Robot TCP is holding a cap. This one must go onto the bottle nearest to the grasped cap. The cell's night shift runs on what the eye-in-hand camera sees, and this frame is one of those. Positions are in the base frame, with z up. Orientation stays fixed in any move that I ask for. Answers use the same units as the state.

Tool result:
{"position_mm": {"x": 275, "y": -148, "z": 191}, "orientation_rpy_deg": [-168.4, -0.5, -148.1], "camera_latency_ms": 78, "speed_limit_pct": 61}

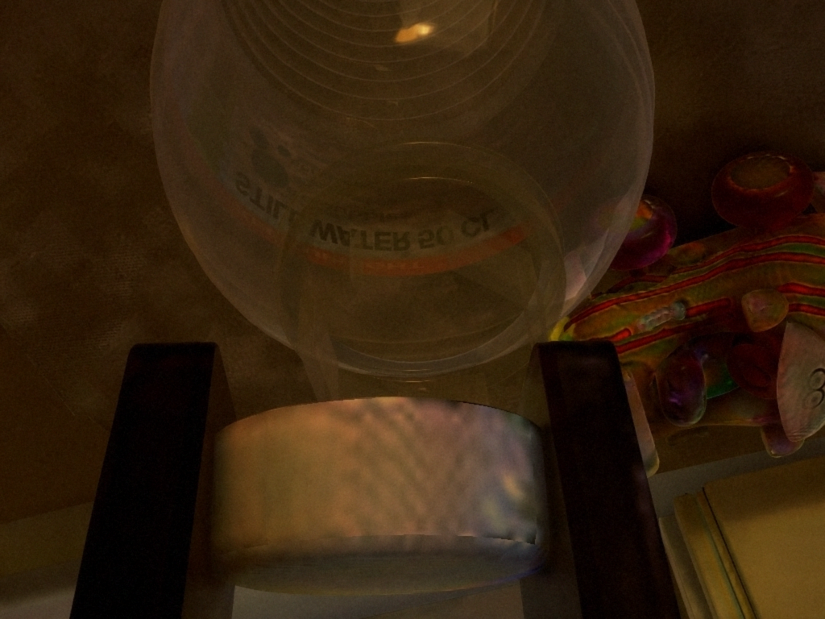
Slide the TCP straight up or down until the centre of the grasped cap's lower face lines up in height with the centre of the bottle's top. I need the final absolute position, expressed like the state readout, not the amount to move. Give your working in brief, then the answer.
Now at {"x": 275, "y": -148, "z": 191}
Move by {"x": 0, "y": 0, "z": -7}
x: 275 + 0 = 275
y: -148 + 0 = -148
z: 191 - 7 = 184
Final answer: {"x": 275, "y": -148, "z": 184}
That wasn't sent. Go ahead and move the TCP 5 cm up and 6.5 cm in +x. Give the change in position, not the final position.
{"x": 65, "y": 0, "z": 50}
